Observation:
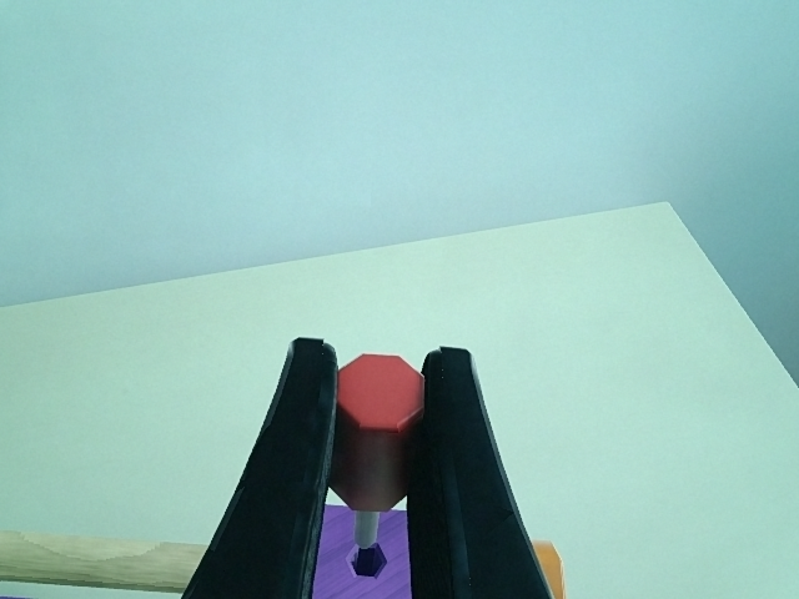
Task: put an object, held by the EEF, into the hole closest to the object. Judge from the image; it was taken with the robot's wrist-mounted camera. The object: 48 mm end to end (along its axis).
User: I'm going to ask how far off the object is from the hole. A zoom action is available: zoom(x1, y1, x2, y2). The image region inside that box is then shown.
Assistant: zoom(270, 419, 450, 599)
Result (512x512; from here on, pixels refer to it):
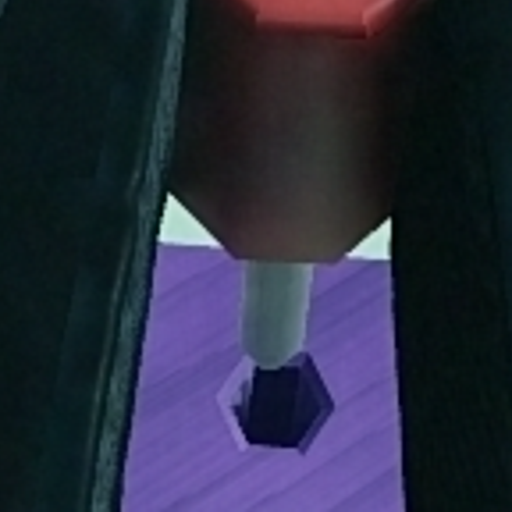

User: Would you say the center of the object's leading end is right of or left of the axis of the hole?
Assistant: Left

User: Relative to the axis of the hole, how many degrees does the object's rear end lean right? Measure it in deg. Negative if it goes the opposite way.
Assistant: -1

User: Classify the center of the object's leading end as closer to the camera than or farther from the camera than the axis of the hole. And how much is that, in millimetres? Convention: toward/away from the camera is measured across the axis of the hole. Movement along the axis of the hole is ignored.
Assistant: Closer, 2 mm

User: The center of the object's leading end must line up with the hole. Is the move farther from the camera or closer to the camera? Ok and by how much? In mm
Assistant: Farther, 2 mm

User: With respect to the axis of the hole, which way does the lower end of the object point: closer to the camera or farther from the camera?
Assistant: Closer

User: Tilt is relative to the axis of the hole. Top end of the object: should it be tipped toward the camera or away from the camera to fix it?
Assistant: toward
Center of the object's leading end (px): (269, 355)
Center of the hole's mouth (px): (275, 401)
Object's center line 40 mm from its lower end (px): (305, 2)
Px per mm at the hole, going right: 14.6
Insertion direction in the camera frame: [-0.09, 0.62, 0.78]
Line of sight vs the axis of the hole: 20°
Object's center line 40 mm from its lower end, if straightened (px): (313, 49)
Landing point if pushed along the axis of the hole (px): (259, 424)
